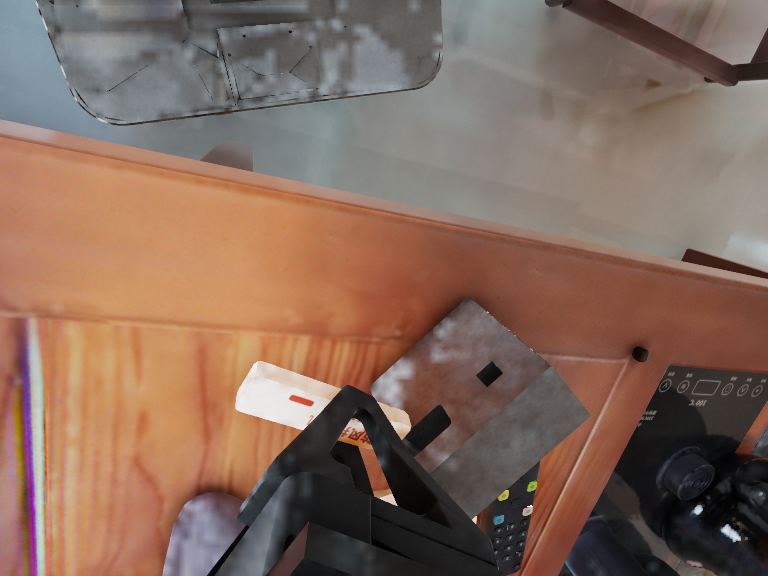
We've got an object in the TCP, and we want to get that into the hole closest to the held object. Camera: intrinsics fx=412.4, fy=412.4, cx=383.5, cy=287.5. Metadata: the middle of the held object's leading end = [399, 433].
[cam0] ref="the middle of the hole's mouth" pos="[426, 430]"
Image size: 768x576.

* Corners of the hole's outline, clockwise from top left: [402, 437], [440, 403], [452, 422], [412, 459]
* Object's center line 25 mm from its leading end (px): [352, 418]
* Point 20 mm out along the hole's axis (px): [399, 408]
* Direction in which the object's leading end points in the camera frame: [0.83, 0.40, 0.39]
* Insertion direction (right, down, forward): [0.62, 0.63, 0.46]
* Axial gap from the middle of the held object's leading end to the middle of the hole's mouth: 6 mm
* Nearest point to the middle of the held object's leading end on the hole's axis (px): [419, 424]
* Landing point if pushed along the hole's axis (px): [407, 439]

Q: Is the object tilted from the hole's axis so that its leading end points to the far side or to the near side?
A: Near side

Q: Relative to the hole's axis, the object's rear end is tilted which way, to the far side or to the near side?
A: Far side

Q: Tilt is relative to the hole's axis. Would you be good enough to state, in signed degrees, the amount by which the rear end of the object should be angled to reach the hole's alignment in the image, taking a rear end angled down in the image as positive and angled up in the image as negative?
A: -17°

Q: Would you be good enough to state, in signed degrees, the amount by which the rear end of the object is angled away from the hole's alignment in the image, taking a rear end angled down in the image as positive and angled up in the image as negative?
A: +17°

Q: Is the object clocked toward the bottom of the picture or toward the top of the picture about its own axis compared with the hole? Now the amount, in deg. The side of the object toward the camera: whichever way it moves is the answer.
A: Down, 9°

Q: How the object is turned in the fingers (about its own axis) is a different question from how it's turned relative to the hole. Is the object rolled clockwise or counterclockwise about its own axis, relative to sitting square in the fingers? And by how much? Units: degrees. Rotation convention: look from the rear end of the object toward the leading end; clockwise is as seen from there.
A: 0°

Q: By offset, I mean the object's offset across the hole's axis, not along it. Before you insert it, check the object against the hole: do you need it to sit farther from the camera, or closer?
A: Closer

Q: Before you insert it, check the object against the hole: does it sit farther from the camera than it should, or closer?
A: Farther
